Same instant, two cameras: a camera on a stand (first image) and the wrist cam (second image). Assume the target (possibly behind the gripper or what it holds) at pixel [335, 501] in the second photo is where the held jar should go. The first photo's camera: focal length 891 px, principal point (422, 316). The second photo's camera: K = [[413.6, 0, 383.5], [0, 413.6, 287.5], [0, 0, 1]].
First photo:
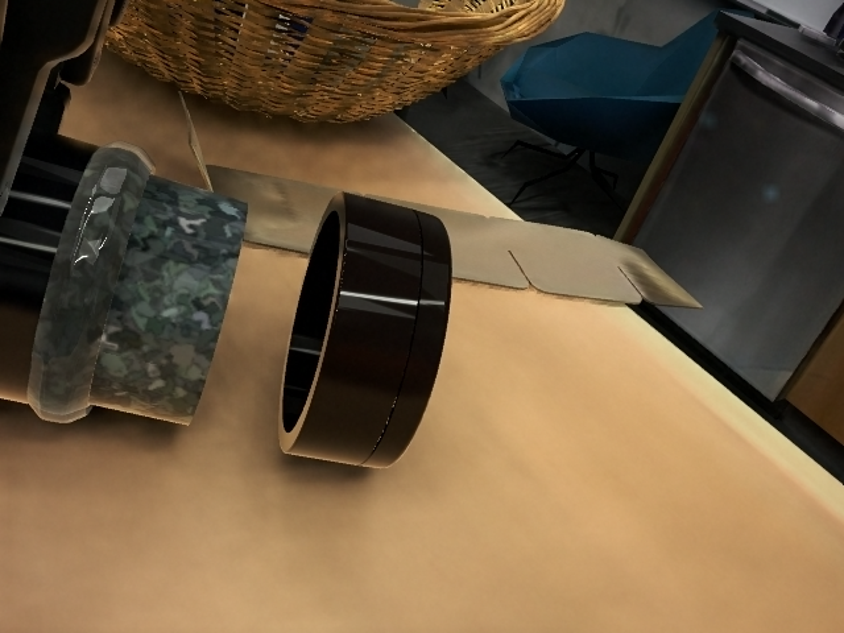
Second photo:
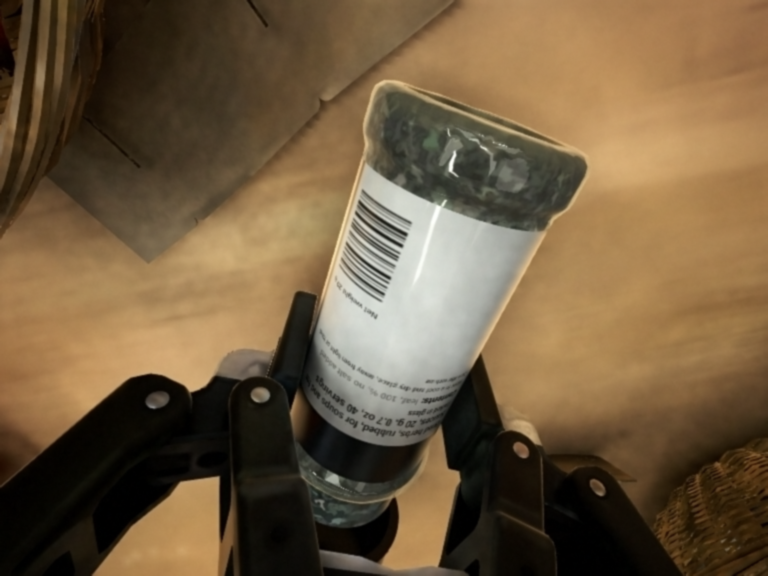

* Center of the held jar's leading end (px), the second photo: (339, 468)
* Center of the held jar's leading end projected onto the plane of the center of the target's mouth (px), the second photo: (327, 498)
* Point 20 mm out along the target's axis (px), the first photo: (201, 298)
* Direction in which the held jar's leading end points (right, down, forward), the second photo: [-0.31, 0.83, 0.47]
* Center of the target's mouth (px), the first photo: (309, 320)
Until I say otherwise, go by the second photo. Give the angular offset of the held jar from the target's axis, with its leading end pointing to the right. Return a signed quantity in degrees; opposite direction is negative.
-1
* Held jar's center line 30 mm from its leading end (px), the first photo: (43, 268)
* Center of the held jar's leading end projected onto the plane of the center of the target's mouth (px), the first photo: (308, 331)
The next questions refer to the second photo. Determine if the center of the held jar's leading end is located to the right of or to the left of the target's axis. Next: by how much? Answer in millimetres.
Left, 2.8 mm
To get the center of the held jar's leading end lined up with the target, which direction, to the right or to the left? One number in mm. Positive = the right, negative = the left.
+2.8
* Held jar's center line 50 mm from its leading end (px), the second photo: (383, 362)
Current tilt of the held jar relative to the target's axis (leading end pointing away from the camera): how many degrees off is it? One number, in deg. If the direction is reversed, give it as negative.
+2
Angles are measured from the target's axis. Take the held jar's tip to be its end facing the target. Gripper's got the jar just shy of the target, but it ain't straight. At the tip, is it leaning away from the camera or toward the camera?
Away
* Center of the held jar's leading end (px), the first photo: (217, 312)
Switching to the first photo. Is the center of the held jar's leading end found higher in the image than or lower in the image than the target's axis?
Lower
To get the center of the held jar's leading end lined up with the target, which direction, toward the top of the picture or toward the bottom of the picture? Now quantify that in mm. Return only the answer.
Up, 2.0 mm
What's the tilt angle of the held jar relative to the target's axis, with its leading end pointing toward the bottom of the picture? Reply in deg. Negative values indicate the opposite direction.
+3
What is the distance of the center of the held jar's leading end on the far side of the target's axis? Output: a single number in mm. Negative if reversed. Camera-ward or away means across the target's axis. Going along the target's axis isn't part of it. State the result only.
-2.0
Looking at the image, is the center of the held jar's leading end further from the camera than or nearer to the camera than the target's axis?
Nearer
